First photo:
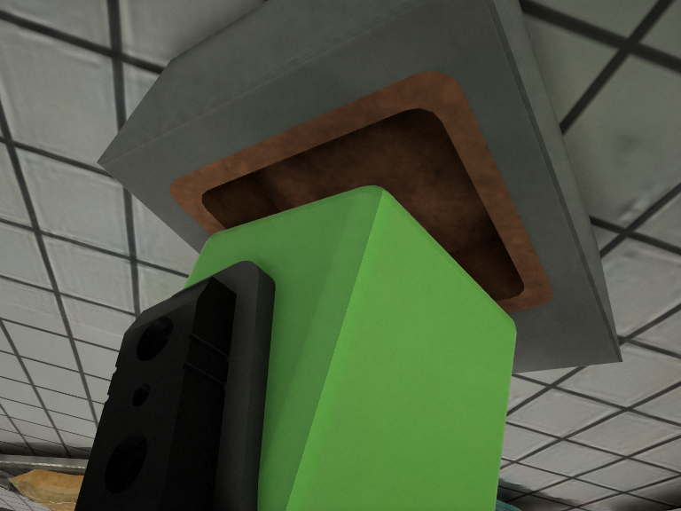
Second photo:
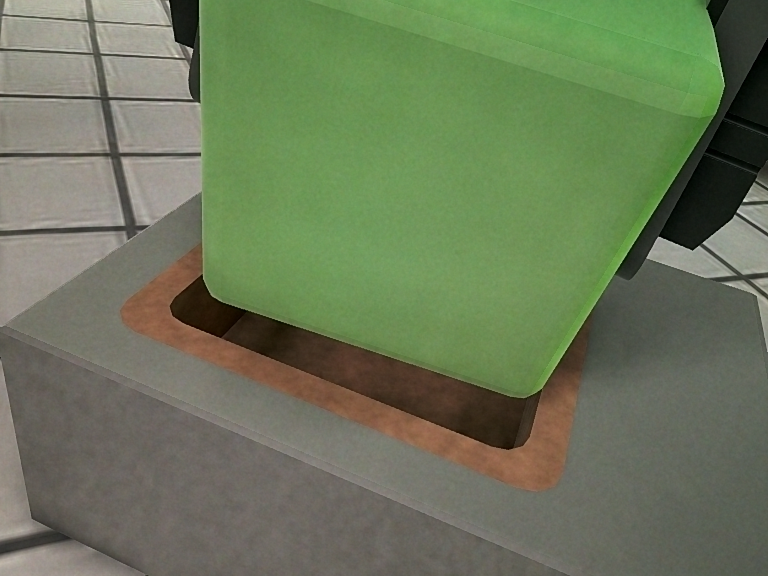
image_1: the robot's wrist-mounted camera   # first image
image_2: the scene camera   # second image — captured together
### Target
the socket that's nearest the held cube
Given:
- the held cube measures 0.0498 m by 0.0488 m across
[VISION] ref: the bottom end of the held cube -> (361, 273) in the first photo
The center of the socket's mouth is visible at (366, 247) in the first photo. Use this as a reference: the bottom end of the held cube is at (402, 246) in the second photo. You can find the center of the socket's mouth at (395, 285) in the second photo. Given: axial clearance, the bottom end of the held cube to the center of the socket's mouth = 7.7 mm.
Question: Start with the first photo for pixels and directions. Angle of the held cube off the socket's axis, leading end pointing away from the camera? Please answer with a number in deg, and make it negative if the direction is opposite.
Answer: -10
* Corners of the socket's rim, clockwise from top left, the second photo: (156, 312), (315, 177), (574, 264), (524, 459)
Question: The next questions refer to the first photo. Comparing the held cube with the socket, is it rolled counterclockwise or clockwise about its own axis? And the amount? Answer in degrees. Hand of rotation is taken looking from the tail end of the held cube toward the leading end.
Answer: Counterclockwise, 8 degrees
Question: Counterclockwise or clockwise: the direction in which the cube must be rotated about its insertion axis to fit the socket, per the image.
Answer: clockwise
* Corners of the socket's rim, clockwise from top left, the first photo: (192, 196), (430, 100), (529, 295), (329, 331)
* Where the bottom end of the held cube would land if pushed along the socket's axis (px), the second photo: (394, 284)
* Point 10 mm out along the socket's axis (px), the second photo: (406, 235)
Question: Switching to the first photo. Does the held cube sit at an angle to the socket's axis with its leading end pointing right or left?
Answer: Right
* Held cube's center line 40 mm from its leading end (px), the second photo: (470, 12)
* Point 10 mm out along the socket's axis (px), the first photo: (360, 283)
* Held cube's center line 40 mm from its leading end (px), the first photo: (301, 472)
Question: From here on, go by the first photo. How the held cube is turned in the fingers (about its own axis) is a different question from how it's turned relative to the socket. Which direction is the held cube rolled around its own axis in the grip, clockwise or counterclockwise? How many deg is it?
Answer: Counterclockwise, 8 degrees
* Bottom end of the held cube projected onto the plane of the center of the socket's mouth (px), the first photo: (366, 246)
